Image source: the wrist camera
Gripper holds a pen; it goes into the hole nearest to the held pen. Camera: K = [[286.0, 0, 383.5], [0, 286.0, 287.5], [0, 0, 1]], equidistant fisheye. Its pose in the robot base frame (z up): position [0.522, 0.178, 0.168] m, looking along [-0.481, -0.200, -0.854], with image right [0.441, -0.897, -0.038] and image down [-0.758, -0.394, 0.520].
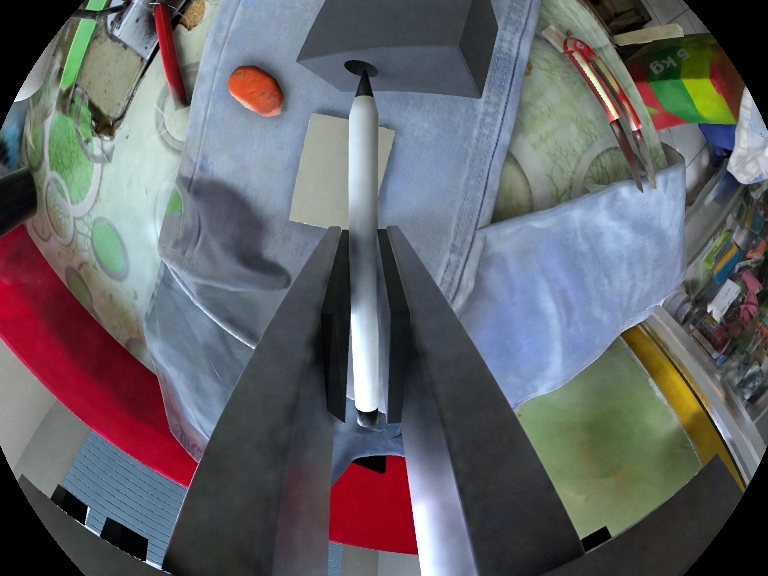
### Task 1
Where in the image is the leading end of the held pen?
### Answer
(364, 68)

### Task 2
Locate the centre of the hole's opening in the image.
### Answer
(361, 69)

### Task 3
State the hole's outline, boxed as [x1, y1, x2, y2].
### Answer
[344, 59, 378, 77]

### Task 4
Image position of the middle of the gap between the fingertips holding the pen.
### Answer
(363, 269)

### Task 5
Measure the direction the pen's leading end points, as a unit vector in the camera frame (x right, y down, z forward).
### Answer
[0.00, -0.96, -0.28]

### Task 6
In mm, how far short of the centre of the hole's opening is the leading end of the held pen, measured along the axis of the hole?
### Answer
2 mm

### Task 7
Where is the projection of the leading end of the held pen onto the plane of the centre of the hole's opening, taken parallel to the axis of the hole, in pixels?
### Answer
(366, 65)

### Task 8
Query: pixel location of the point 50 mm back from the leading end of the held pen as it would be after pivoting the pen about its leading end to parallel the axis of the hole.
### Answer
(320, 205)

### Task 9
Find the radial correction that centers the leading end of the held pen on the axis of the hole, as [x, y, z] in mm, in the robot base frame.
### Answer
[-1.4, 1.6, -3.7]

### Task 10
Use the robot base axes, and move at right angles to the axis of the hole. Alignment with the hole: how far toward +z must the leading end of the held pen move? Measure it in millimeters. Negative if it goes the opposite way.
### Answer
-4

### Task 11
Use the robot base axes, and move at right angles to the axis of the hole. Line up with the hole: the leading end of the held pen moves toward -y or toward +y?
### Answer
+y

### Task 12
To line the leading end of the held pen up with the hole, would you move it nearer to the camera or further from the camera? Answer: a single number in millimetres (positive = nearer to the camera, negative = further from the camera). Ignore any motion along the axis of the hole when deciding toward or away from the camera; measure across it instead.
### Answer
-4

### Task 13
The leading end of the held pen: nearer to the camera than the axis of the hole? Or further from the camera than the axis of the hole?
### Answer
Nearer

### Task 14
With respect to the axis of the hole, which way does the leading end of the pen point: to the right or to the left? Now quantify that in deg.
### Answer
Left, 16°

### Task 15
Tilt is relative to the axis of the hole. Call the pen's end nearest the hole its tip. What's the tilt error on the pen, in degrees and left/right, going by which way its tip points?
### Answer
16° left

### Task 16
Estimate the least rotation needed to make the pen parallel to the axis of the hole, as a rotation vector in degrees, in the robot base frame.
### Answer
[-5, 0, -15]
